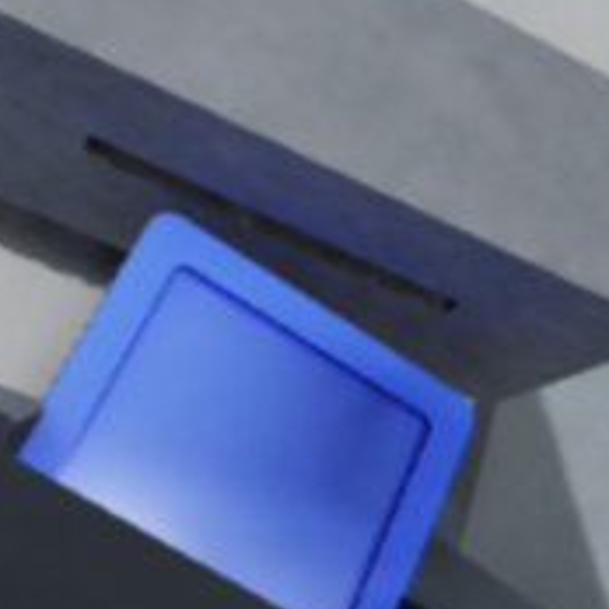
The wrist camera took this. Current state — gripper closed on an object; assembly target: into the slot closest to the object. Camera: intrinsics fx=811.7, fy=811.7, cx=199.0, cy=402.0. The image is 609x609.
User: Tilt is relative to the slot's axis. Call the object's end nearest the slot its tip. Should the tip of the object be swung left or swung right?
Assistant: It should be swung left.

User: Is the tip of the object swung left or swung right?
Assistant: It's swung right.

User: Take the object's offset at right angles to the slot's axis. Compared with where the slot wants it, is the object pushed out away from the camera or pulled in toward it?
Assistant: Pushed out

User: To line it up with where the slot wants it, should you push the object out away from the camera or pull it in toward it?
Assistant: Pull in

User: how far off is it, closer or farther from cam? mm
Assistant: farther, 9.8 mm

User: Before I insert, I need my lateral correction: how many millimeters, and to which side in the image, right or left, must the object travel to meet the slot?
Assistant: 11.6 mm, left

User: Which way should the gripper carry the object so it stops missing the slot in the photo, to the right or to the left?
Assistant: It should carry it to the left.

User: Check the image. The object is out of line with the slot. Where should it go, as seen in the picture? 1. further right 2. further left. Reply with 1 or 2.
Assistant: 2
